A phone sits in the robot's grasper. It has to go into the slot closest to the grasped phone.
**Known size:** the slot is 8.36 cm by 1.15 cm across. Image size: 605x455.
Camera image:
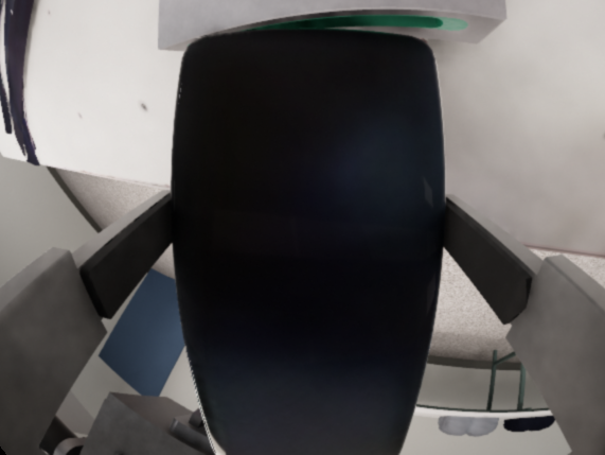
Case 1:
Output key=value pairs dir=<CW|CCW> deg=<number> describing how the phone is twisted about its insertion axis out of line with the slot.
dir=CW deg=22
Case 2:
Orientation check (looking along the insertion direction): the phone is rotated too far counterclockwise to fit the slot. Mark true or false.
False
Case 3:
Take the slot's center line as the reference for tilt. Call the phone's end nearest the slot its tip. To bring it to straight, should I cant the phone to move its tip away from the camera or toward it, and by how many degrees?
Tip toward the camera, 20°
